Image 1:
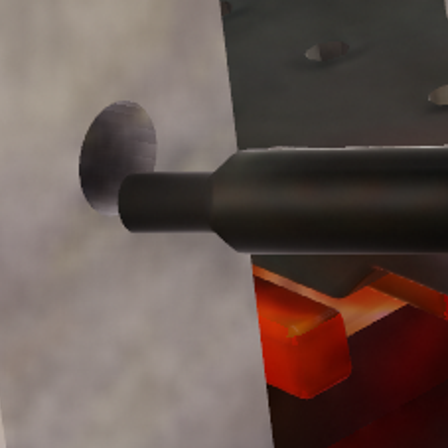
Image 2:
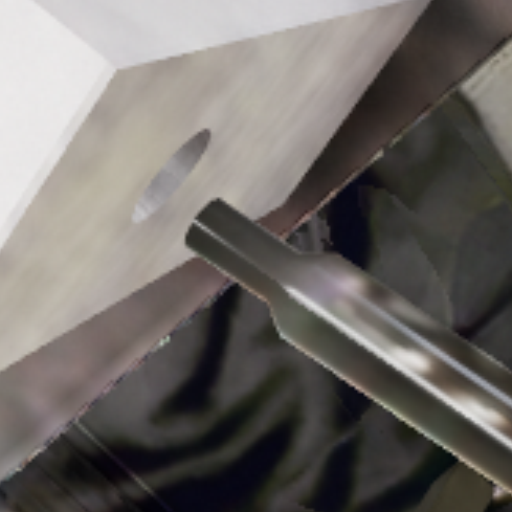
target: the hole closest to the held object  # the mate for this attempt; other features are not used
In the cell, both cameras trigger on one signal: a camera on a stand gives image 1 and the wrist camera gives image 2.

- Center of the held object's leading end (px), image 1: (135, 202)
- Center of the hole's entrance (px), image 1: (118, 158)
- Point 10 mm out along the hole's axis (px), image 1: (195, 174)
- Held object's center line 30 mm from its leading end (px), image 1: (396, 200)
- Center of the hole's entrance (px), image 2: (172, 175)
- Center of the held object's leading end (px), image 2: (204, 223)
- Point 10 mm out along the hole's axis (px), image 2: (254, 240)
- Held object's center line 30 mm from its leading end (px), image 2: (449, 390)
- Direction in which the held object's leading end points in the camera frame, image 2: [-0.83, -0.56, 0.06]
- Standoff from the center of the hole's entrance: 4.5 mm
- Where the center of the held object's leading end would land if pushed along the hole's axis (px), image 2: (167, 194)
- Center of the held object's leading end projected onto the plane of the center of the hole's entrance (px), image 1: (101, 195)

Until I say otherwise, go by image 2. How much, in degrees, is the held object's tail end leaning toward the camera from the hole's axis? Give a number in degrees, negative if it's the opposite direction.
9.9

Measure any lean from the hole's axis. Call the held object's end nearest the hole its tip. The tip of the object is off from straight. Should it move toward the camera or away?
toward

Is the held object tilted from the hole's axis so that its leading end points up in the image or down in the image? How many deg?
Down, 4.1°

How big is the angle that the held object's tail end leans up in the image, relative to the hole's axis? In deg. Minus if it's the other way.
4.1

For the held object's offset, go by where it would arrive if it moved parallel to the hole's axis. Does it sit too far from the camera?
Yes.

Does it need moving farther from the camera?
No.
